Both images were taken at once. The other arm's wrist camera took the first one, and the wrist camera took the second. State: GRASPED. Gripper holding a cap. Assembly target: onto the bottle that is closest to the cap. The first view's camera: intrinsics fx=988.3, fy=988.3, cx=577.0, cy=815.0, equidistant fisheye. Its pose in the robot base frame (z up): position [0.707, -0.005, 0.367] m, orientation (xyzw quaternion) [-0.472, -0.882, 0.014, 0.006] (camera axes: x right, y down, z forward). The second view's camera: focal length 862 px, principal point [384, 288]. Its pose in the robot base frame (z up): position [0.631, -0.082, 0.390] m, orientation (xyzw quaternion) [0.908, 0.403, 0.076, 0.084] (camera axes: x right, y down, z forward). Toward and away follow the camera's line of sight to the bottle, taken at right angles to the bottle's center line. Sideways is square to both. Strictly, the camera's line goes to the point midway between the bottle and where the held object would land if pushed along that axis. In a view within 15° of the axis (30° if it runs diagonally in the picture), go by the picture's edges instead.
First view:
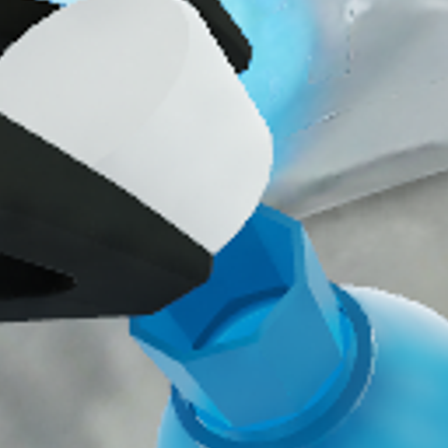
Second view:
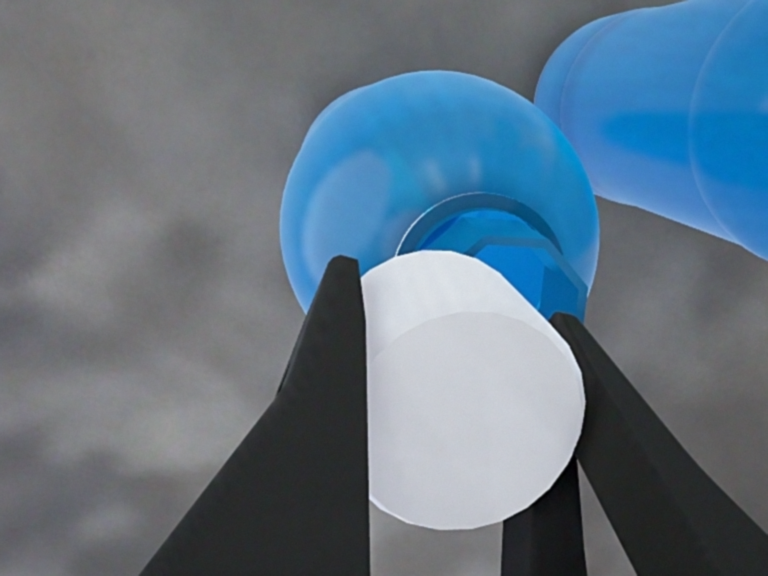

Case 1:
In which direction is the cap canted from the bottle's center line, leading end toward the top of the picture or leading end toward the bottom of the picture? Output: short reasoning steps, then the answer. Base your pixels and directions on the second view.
Leading end at [428, 352]
20 mm back along its center line: [459, 410]
If it were straight, that would be at [448, 399]
The difference has a component of 11.3 px toward the bottom of the picture
At about 7.73 px/mm, that's 11.3 / 7.73 = 1.5 mm
Its rear end leans asin(1.5 / 20) = 4° that way, so its leading end points toward the top of the picture
So: up

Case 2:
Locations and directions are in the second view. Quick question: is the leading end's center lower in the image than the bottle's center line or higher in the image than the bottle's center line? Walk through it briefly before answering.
Leading end at [428, 352], bottle at [508, 313]
Gap along the axis ≈ 6.5 mm
Pushed straight on, it lands at [423, 340]
Its miss has a component of 25.7 px toward the bottom of the picture
Scale that way ≈ 6.35 px/mm
Offset = 25.7 / 6.35 = 4.0 mm
So: lower

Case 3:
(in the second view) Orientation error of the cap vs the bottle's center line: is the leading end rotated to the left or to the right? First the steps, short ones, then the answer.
Leading end at [428, 352]
20 mm back along its center line: [459, 410]
If it were straight, that would be at [448, 399]
The difference has a component of 10.6 px to the right
At about 8.09 px/mm, that's 10.6 / 8.09 = 1.3 mm
Its rear end leans asin(1.3 / 20) = 4° that way, so its leading end points to the left
So: left

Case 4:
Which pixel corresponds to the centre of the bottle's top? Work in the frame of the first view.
[214, 275]

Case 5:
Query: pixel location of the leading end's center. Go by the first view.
[159, 185]

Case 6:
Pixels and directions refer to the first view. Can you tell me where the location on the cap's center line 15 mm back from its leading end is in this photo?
[106, 124]

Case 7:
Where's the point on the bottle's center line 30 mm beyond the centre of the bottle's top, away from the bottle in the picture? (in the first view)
[123, 132]

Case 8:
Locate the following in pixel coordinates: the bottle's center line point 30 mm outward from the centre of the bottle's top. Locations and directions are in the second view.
[562, 375]

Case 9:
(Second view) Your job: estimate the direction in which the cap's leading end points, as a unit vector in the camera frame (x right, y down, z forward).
[-0.14, -0.28, 0.95]

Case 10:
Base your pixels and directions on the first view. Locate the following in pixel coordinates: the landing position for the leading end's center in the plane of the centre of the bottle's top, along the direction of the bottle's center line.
[176, 212]

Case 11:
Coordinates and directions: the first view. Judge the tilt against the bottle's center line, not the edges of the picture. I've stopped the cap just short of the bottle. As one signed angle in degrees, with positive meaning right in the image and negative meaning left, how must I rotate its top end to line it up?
5°
